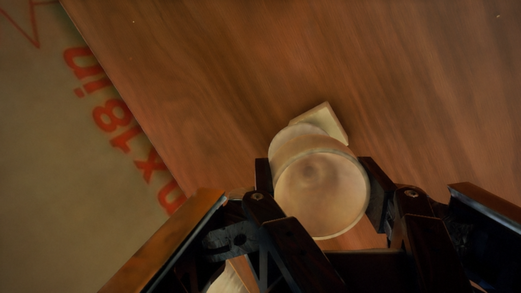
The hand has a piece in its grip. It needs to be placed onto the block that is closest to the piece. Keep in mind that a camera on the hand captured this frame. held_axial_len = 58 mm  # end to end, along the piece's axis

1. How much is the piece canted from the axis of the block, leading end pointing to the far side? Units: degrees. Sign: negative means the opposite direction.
7
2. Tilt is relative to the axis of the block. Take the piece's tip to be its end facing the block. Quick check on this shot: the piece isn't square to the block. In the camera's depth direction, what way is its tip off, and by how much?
Away from the camera, 7°
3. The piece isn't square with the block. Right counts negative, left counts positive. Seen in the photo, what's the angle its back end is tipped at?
-13°
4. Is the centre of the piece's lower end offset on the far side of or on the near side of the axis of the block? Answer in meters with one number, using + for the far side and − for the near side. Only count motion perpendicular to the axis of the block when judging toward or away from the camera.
0.010
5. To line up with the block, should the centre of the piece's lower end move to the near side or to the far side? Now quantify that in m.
near side, 0.010 m
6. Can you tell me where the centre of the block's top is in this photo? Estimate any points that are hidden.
(317, 136)
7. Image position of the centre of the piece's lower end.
(301, 154)
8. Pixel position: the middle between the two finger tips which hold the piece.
(310, 172)
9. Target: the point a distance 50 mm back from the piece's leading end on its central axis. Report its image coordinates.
(317, 189)
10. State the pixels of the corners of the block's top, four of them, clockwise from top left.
(285, 127), (326, 106), (349, 145), (308, 164)
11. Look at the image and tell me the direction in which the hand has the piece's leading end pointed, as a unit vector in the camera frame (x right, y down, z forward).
[-0.03, -0.31, 0.95]
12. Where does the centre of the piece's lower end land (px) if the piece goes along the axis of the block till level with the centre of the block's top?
(302, 148)
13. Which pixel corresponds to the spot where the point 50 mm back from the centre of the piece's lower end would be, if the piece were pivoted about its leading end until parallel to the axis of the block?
(292, 196)
